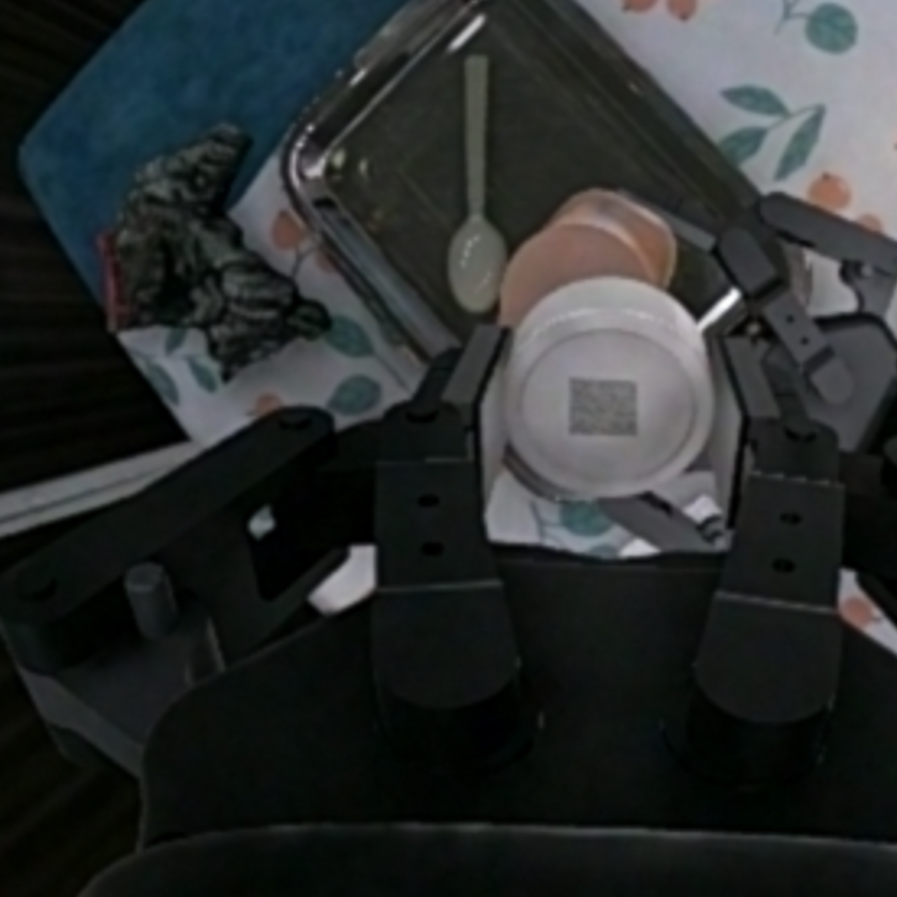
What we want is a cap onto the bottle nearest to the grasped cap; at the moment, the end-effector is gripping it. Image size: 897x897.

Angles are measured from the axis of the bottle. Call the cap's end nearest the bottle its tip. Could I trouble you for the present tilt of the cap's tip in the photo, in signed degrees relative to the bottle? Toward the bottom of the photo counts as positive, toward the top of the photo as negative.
-20.3°
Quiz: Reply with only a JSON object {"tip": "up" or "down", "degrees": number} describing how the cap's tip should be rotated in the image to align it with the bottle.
{"tip": "down", "degrees": 20.3}
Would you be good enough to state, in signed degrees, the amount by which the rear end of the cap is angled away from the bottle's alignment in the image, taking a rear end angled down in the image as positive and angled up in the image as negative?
+20.3°
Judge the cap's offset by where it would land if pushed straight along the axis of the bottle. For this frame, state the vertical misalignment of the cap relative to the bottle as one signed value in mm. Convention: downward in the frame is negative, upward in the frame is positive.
-15 mm
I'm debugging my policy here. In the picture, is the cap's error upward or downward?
Downward
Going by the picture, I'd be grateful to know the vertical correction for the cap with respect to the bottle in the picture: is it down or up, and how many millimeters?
Up, 15 mm
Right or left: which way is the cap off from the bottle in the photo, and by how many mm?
Right, 9 mm
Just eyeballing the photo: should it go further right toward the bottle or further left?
It should go further left.
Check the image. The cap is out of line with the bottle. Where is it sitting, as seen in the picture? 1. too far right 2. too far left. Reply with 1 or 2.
1
